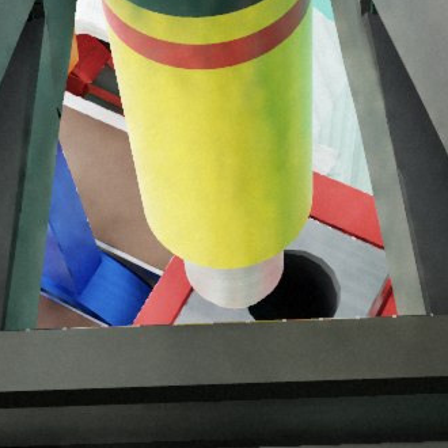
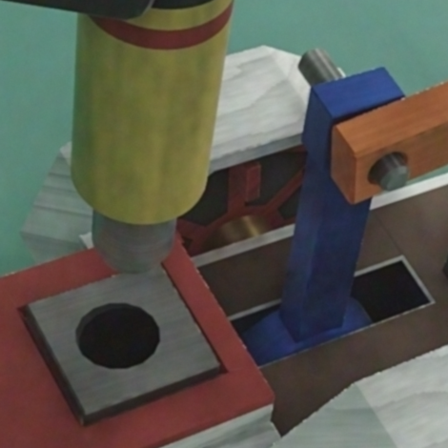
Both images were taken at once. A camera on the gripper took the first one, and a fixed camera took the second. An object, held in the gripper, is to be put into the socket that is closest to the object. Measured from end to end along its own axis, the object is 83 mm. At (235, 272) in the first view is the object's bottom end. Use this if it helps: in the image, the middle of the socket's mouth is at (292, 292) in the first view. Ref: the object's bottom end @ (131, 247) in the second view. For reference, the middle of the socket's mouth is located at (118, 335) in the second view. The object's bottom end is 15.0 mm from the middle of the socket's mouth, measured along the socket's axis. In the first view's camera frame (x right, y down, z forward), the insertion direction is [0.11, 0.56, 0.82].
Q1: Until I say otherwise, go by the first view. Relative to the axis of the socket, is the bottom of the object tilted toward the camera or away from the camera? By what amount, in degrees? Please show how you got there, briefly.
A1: If it were straight, the object would be seen about 26° from end-on
It's seen about 28° from end-on
Its rear end leans 28 - 26 = 2° away from the camera, so its bottom points toward the camera
=> 2° toward

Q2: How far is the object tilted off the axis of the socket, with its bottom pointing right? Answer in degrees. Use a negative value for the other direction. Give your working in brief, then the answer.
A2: Bottom at (235, 272)
50 mm back along its center line: (213, 57)
If it were straight, that would be at (204, 75)
The difference has a component of 10.3 px right
At about 9.02 px/mm, that's 10.3 / 9.02 = 1.1 mm
Its rear end leans asin(1.1 / 50) = 1° that way, so its bottom points left
=> -1

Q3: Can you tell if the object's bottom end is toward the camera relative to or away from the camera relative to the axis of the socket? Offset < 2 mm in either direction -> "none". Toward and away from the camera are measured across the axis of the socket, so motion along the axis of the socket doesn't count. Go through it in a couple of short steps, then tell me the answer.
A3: The first view: bottom at (235, 272), socket at (292, 292)
The second view: bottom at (131, 247), socket at (118, 335)
Let g be the gap along the axis, d the offset away from the first view's camera, and s the offset to the right in the first view
s ≈ -8.1 mm
In the first view it looks 3.3 mm out along the axis: 0.42 g + 0.91 d + 0.05 s = 3.3
In the second view it looks 15.5 mm out along the axis: 0.58 g - 0.42 d - 0.7 s = 15.5
Solving: g = 14.9 mm, d = -2.8 mm
=> toward

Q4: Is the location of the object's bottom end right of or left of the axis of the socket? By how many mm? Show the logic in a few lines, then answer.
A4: Bottom at (235, 272), socket at (292, 292)
Gap along the axis ≈ 15.0 mm
Pushed straight in, it lands at (241, 314)
Its miss has a component of 52.6 px left
Scale that way ≈ 6.51 px/mm
Offset = 52.6 / 6.51 = 8.1 mm
=> 8.1 mm left
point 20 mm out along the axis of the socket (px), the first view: (288, 232)
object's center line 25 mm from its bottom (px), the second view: (140, 156)
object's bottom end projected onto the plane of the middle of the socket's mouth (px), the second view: (129, 298)
